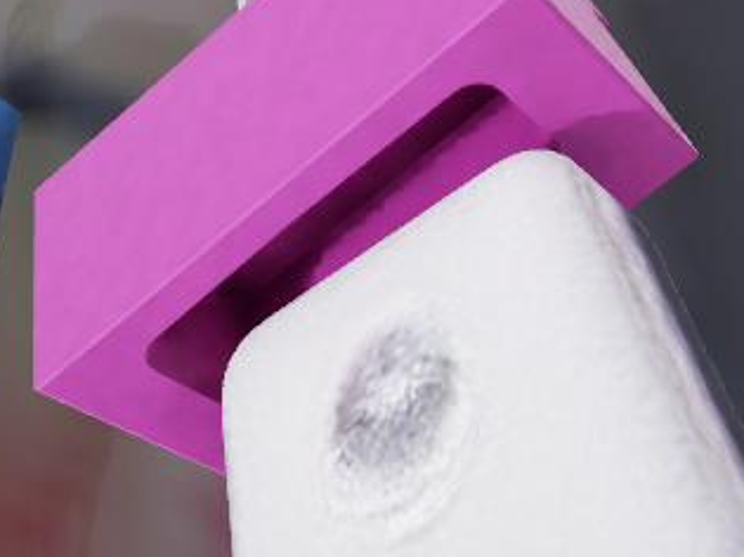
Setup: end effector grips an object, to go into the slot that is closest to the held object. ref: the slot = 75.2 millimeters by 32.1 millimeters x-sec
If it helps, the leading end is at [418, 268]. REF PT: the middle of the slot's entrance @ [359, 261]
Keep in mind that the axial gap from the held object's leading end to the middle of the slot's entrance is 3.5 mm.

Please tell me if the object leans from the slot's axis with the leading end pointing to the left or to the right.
Right
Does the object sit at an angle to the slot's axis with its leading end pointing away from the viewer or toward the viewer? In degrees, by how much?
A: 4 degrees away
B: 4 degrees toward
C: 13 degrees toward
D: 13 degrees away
B
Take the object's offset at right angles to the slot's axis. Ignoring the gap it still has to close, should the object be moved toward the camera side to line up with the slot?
Yes
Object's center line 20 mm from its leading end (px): [445, 374]
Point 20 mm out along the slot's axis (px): [390, 358]
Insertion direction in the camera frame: [-0.25, -0.53, 0.81]
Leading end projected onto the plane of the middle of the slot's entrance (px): [412, 253]
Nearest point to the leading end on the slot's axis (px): [364, 277]
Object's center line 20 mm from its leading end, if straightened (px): [454, 365]
